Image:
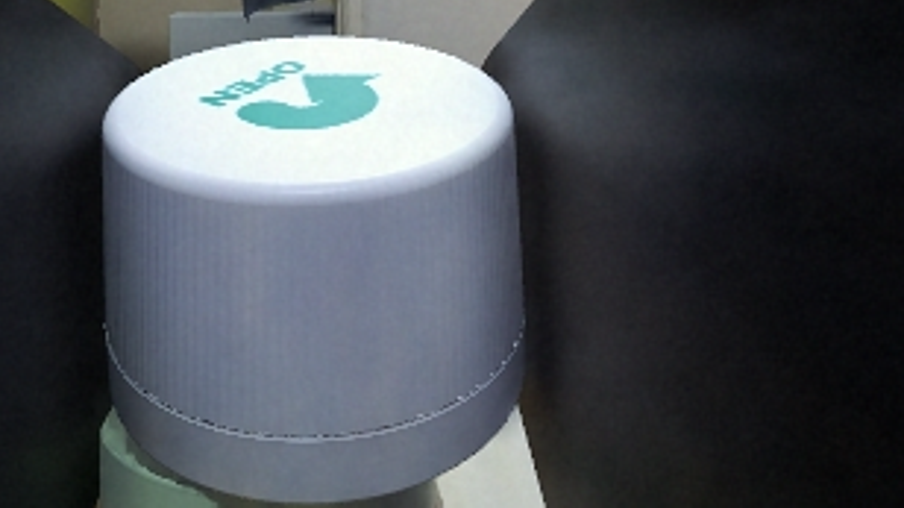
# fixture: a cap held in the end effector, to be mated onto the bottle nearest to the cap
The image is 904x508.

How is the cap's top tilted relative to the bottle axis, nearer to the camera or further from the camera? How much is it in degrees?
nearer, 11 deg
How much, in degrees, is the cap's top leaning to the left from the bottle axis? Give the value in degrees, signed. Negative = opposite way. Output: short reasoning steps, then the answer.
Lower end at (316, 353)
20 mm back along its center line: (307, 103)
If it were straight, that would be at (311, 88)
The difference has a component of 5.5 px to the left
At about 13.37 px/mm, that's 5.5 / 13.37 = 0.4 mm
Its top leans asin(0.4 / 20) = 1° that way, so its lower end points to the right
=> +1
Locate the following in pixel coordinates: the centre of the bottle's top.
(266, 399)
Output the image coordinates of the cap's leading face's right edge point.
(518, 343)
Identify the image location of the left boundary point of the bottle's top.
(98, 404)
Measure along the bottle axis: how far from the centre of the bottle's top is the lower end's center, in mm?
3.3 mm
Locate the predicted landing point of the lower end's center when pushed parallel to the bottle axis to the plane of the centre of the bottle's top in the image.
(317, 398)
